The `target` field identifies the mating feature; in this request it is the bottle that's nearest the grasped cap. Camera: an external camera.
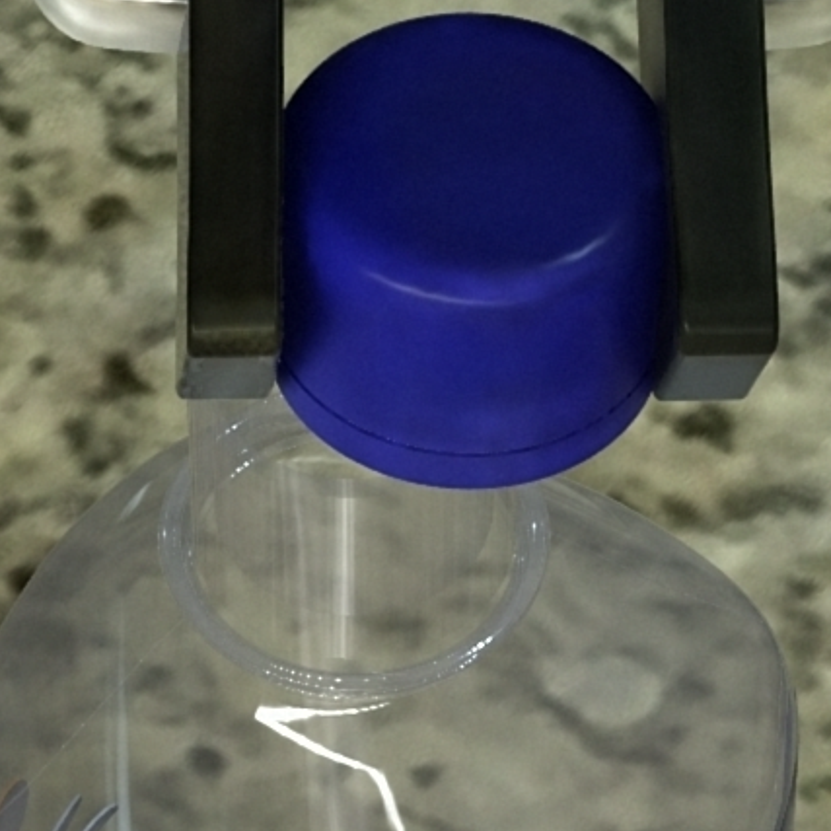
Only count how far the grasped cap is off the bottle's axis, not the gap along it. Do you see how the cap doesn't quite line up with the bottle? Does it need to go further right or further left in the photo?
It needs to go further left.
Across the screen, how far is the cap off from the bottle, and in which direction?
8.4 mm to the right
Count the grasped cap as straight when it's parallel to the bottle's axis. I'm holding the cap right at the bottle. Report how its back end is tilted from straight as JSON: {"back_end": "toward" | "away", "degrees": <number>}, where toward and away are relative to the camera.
{"back_end": "away", "degrees": 2}
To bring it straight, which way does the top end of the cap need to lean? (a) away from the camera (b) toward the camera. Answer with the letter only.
b
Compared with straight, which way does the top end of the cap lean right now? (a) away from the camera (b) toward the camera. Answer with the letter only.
a
